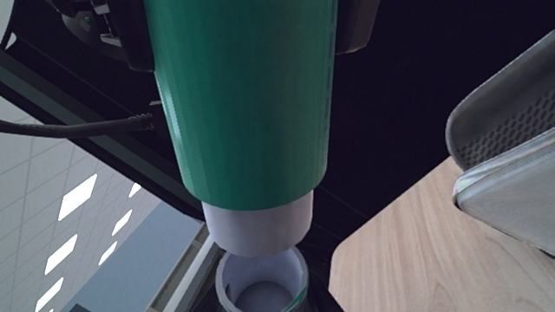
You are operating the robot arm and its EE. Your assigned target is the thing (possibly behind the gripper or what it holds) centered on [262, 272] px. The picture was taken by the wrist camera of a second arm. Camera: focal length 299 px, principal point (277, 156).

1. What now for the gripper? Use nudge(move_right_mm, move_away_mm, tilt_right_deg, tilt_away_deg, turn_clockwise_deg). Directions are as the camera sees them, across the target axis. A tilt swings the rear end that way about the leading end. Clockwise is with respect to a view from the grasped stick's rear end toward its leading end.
nudge(-0.3, 2.8, 1, -9, 0)
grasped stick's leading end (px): (259, 214)
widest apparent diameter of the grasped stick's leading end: 104 px
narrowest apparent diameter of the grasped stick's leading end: 74 px
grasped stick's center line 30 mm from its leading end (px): (245, 56)
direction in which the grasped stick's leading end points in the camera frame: [0.03, 0.83, 0.55]
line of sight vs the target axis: 26°
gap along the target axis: 29 mm
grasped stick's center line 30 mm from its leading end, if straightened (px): (250, 68)
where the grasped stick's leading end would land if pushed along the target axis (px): (264, 283)
